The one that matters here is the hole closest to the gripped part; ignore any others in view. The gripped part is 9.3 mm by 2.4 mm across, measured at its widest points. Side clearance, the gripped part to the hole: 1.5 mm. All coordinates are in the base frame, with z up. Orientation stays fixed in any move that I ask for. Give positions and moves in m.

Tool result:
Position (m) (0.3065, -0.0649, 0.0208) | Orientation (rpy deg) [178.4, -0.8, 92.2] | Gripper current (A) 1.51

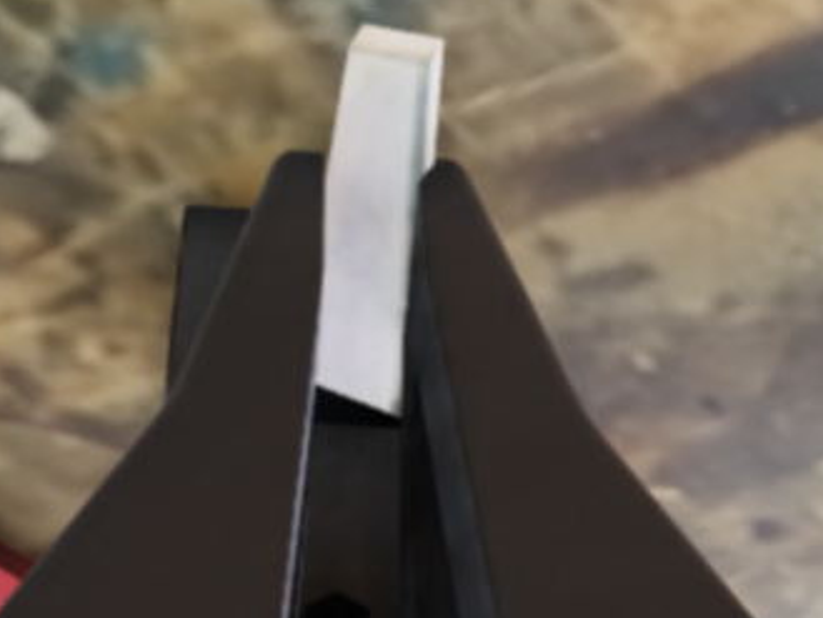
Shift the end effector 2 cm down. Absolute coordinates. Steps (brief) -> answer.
Now at (0.3065, -0.0649, 0.0208)
Move by (0.0000, 0.0000, -0.0200)
x: 0.3065 + 0.0000 = 0.3065
y: -0.0649 + 0.0000 = -0.0649
z: 0.0208 - 0.0200 = 0.0008
=> (0.3065, -0.0649, 0.0008)
